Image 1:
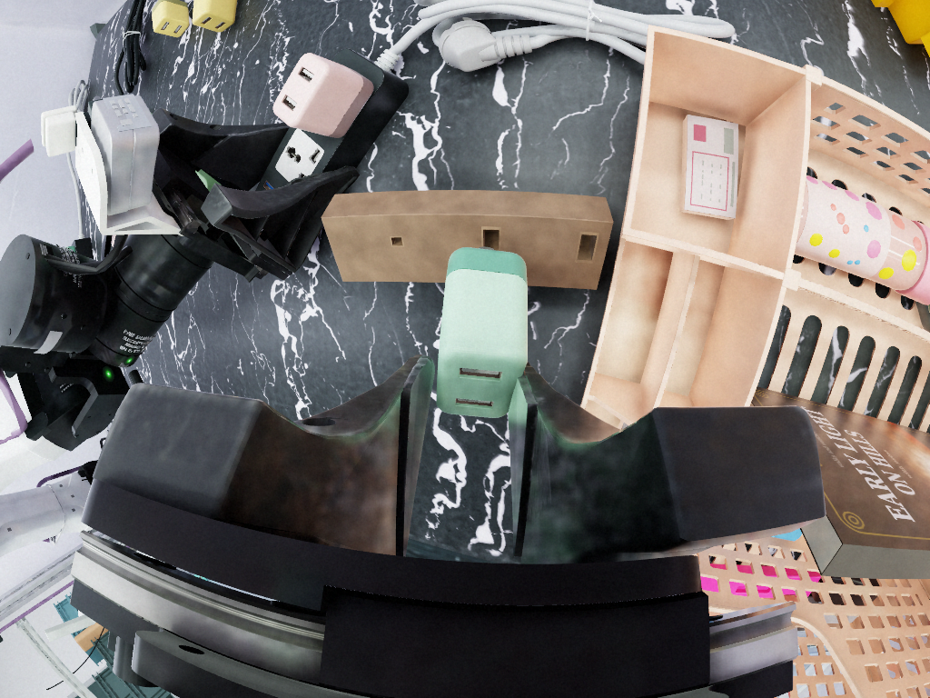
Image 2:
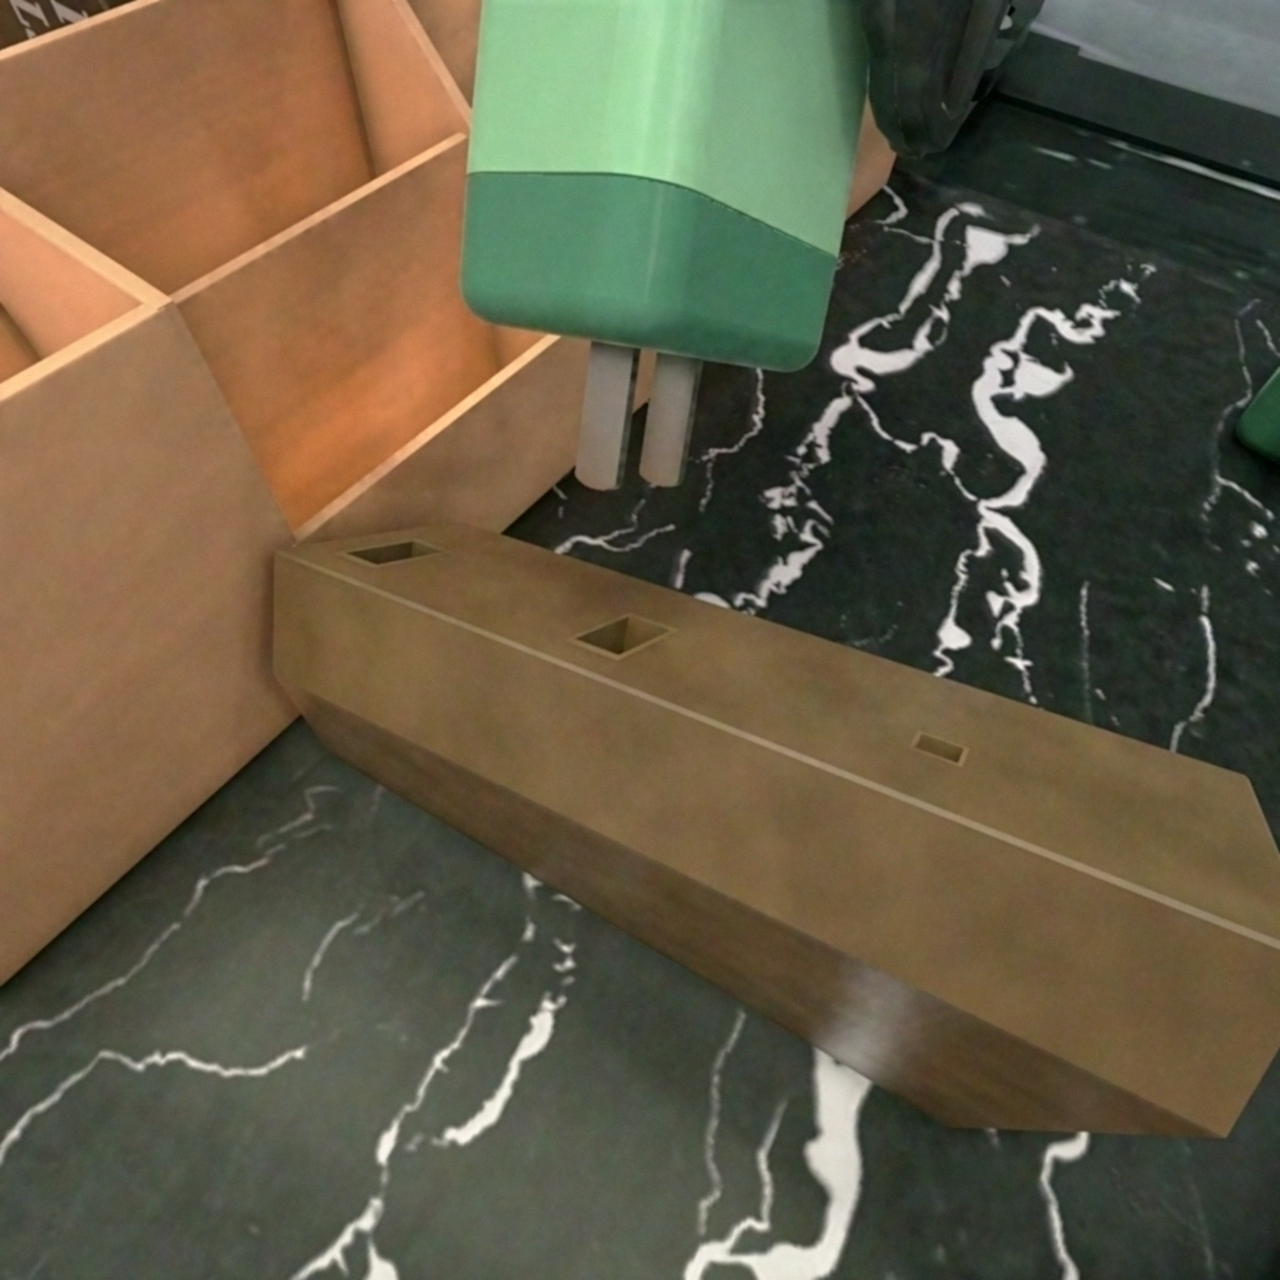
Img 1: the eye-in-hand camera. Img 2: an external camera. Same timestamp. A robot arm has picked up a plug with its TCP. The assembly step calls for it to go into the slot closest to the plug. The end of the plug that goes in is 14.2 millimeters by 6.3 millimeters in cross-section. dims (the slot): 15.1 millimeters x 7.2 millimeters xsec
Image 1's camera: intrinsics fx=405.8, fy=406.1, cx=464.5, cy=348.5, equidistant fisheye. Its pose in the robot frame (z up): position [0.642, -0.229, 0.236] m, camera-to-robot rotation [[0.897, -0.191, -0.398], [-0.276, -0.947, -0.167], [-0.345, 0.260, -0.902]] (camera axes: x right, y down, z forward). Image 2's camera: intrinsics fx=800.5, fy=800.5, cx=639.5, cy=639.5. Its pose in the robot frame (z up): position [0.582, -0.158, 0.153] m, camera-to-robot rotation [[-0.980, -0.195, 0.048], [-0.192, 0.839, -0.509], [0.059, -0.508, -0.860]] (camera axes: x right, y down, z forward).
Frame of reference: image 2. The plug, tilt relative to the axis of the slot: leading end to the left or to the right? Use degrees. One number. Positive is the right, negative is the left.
1
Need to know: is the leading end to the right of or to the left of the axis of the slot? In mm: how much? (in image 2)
2.5 mm left
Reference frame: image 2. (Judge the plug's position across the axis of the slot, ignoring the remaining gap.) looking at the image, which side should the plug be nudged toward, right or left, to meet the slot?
right
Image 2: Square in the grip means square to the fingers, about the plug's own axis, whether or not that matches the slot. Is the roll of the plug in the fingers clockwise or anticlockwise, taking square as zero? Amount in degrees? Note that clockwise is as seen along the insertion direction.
6° clockwise
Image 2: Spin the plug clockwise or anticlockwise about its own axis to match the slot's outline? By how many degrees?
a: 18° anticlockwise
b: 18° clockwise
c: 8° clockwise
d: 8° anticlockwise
d
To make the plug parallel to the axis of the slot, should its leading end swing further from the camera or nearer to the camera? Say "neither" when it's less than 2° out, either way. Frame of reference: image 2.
neither
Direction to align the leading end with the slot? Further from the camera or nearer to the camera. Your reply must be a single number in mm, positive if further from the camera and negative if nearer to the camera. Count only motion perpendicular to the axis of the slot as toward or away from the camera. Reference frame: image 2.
8.3
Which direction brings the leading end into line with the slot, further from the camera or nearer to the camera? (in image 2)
Further
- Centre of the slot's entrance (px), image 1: x=491, y=242
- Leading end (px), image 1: x=484, y=259
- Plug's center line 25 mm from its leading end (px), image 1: x=482, y=304
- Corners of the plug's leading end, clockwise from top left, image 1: x=478, y=245, x=494, y=247, x=489, y=273, x=474, y=271
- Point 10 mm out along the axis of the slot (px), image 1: x=490, y=256
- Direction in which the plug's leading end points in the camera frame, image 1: [0.07, -0.80, 0.59]
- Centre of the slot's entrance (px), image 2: x=624, y=634
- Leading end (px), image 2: x=630, y=486
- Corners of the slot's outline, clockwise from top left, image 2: x=574, y=638, x=629, y=616, x=670, y=630, x=618, y=655
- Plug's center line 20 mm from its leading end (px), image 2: x=654, y=313
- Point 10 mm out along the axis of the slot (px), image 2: x=636, y=567
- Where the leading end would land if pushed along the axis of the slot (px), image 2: x=602, y=652
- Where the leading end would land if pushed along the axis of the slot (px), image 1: x=487, y=227
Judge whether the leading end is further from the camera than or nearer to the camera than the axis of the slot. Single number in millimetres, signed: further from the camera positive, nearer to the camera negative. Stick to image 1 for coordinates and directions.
-8.4
